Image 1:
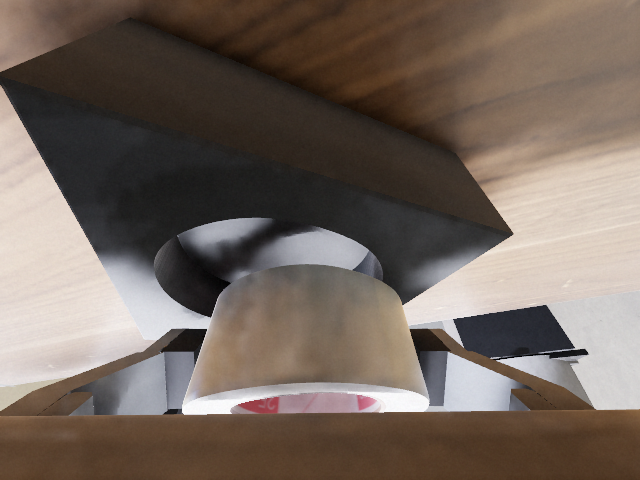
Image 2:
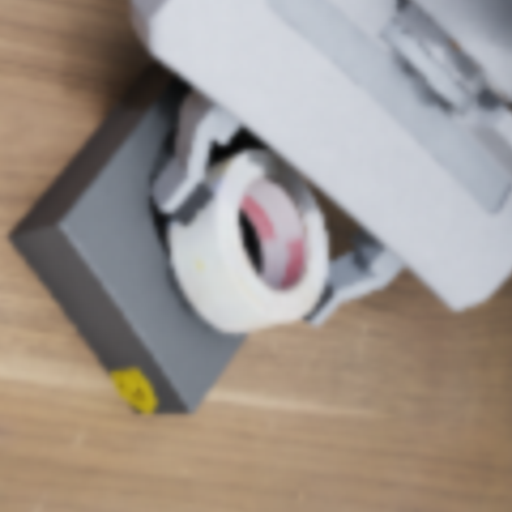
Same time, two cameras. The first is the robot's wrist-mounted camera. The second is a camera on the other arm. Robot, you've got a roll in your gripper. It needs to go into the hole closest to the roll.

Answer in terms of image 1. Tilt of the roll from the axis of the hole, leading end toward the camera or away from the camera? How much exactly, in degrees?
away, 7 degrees
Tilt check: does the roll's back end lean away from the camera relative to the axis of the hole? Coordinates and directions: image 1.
no
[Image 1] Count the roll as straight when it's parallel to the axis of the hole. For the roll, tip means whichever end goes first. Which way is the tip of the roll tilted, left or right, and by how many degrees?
Right, 2 degrees
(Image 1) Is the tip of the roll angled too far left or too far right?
Too far right
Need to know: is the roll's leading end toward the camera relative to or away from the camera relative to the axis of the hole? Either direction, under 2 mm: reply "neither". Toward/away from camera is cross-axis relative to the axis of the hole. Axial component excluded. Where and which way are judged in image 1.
away
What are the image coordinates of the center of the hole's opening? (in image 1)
x=275, y=291
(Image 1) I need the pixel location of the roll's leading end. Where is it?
x=309, y=320
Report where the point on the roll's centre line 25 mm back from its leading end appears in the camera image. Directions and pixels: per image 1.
x=309, y=400
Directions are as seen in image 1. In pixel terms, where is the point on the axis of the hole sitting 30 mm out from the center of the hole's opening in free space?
x=266, y=401
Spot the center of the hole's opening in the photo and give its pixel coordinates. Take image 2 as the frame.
x=212, y=204
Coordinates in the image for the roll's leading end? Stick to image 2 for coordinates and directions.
x=226, y=252
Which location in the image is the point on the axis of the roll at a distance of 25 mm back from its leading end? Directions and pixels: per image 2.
x=269, y=237
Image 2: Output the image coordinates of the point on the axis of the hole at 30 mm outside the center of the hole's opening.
x=262, y=193
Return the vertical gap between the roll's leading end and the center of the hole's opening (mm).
4.3 mm
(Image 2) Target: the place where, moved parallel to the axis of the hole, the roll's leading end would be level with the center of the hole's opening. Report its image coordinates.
x=219, y=253
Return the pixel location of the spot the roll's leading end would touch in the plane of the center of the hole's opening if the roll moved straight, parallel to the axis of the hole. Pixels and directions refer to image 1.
x=309, y=309
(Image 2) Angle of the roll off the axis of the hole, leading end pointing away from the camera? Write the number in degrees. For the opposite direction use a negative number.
-3
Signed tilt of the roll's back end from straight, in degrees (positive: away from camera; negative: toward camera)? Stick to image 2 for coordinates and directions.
+3°
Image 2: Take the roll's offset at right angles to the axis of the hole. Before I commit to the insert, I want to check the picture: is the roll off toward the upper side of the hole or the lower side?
It's off toward the lower side in the picture.
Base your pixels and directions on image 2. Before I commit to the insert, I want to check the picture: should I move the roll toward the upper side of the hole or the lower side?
Move it toward the upper side in the picture.
